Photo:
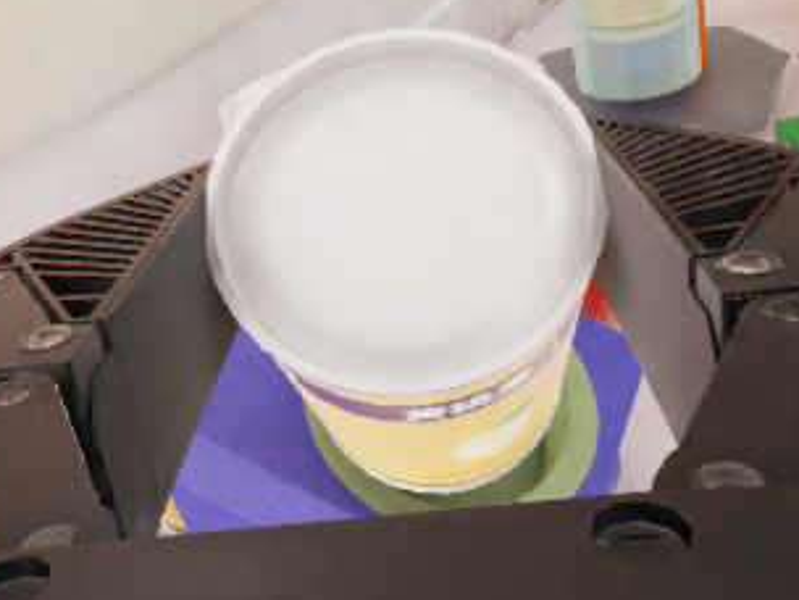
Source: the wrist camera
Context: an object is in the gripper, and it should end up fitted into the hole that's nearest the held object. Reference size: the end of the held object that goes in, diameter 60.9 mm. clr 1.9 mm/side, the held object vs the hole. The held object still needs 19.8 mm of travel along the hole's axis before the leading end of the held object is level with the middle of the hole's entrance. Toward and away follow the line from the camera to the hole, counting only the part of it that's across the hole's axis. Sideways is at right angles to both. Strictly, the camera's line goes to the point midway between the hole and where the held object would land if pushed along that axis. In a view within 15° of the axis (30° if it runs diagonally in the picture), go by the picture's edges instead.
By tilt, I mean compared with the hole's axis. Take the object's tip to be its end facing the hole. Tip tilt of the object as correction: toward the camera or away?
As correction, the tip should be tilted 20° toward the camera.
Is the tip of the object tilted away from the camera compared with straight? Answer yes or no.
yes
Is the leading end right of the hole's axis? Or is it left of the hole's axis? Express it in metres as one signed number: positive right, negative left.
-0.0066
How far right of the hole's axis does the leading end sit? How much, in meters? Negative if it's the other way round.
-0.0066
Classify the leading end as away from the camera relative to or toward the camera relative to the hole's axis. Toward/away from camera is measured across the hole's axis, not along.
toward
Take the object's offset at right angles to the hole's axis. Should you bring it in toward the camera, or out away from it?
Out away from it
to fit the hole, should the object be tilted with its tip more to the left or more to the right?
left
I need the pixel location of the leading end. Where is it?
[435, 365]
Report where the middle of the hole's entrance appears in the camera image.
[452, 391]
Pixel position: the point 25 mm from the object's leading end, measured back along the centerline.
[429, 333]
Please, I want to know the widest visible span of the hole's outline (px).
247 px
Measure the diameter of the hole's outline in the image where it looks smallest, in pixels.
206 px
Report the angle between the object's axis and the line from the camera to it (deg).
16 degrees
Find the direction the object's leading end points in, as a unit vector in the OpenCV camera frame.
[0.11, 0.41, 0.91]
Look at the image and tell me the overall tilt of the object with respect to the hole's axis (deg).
22 degrees
